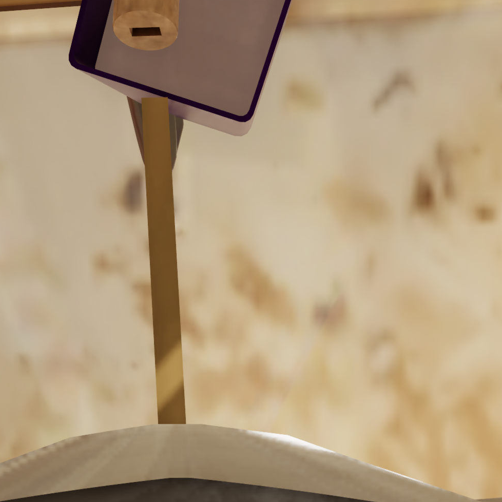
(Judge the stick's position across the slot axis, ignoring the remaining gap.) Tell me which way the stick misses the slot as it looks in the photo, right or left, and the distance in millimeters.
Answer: Right, 4.2 millimeters
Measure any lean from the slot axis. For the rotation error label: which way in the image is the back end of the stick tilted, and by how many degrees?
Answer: Right, 5°
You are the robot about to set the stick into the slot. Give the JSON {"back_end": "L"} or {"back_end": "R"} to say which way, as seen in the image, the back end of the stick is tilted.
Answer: {"back_end": "R"}
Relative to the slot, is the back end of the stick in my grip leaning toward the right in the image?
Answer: Yes
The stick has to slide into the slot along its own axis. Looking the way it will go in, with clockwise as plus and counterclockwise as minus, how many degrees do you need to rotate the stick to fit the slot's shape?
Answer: -10°
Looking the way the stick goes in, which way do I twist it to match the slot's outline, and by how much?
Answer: Counterclockwise, 10°
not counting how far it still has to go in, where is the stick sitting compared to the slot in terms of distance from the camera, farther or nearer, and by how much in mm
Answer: nearer, 2.4 mm
